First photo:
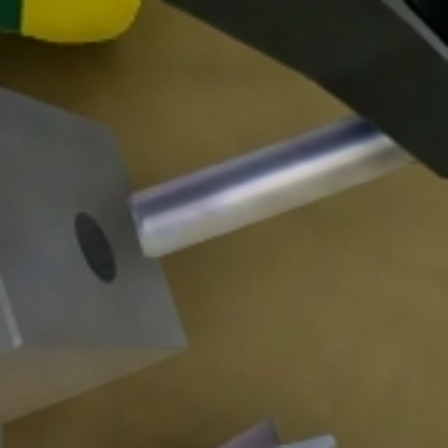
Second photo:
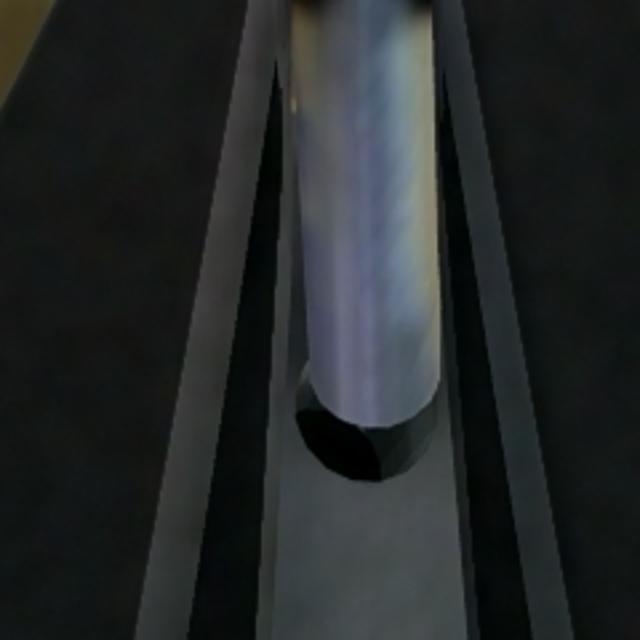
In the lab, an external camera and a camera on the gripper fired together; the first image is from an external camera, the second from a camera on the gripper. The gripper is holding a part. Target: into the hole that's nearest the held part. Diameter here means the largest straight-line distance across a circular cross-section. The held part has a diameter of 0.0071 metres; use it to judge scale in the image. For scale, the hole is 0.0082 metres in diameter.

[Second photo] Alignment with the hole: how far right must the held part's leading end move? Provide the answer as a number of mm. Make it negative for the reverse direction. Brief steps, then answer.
Leading end at [374, 381], hole at [366, 406]
Gap along the axis ≈ 4.7 mm
Pushed straight in, it lands at [360, 401]
Its miss has a component of 5.2 px left
Scale that way ≈ 17.41 px/mm
Offset = 5.2 / 17.41 = 0.3 mm
Answer: 0.3
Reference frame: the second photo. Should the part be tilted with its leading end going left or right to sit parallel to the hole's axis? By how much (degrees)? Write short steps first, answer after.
Leading end at [374, 381]
20 mm back along its center line: [368, 136]
If it were straight, that would be at [445, 280]
The difference has a component of 66.0 px left
At about 20.25 px/mm, that's 66.0 / 20.25 = 3.3 mm
Its tail end leans asin(3.3 / 20) = 9° that way, so its leading end points right
Answer: 9° left
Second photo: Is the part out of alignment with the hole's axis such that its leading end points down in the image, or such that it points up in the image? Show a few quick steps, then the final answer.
Leading end at [374, 381]
20 mm back along its center line: [368, 136]
If it were straight, that would be at [445, 280]
The difference has a component of 153.0 px up in the image
At about 20.11 px/mm, that's 153.0 / 20.11 = 7.6 mm
Its tail end leans asin(7.6 / 20) = 22° that way, so its leading end points down in the image
Answer: Down
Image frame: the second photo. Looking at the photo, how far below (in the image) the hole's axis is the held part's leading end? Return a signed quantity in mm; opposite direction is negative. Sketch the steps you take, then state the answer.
Leading end at [374, 381], hole at [366, 406]
Gap along the axis ≈ 4.7 mm
Pushed straight in, it lands at [360, 401]
Its miss has a component of 5.5 px up in the image
Scale that way ≈ 18.01 px/mm
Offset = 5.5 / 18.01 = 0.3 mm
Answer: -0.3
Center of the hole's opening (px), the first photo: [95, 247]
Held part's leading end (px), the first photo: [134, 229]
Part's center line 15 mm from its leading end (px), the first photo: [266, 182]
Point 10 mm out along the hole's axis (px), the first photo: [176, 210]
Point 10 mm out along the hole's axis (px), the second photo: [397, 363]
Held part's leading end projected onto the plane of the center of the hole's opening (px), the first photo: [96, 246]
